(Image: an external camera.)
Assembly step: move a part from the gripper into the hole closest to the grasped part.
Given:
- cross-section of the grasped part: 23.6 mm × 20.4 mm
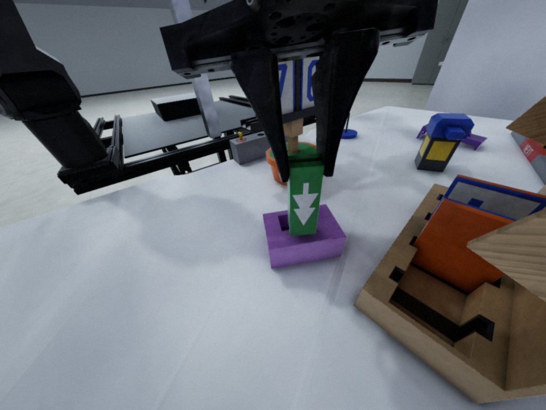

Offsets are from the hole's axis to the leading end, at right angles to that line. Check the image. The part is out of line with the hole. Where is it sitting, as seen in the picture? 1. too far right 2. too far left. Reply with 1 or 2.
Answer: 1

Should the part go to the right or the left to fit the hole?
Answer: It should go to the left.

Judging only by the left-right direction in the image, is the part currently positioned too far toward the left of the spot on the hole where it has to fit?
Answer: No

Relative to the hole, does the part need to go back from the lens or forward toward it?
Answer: Back from the lens, 15.1 mm.

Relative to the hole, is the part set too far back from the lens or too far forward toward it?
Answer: Too far forward toward the lens, 15.1 mm.

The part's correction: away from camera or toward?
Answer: Away from the camera.

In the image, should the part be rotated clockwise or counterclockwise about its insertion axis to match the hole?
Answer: counterclockwise
